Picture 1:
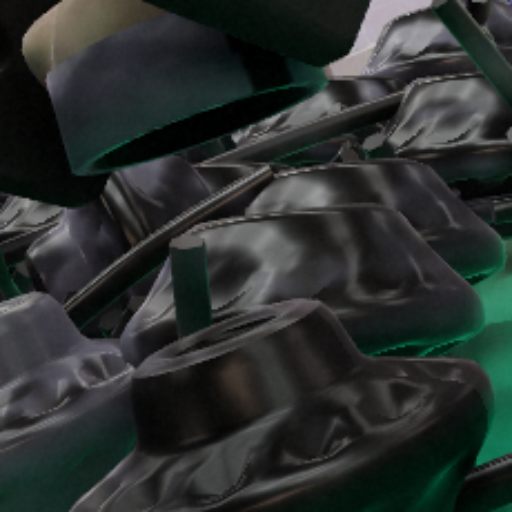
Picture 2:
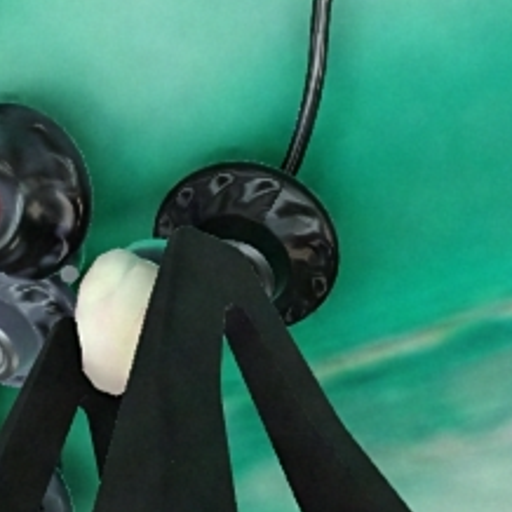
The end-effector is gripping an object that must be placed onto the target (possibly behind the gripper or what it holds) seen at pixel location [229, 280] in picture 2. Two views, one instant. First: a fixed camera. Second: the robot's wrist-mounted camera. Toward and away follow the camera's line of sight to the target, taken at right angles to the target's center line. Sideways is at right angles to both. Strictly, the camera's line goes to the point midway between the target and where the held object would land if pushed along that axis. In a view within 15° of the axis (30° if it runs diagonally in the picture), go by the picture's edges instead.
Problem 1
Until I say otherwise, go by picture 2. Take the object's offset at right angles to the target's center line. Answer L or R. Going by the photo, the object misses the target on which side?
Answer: L

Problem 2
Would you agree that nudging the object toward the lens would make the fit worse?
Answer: Yes

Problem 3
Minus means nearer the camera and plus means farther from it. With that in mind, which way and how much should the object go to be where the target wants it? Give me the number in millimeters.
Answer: +2 mm

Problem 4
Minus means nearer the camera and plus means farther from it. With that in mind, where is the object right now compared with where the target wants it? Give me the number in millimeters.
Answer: -2 mm

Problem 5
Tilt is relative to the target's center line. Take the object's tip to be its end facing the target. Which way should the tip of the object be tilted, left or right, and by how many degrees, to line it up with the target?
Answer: Left, 9 degrees
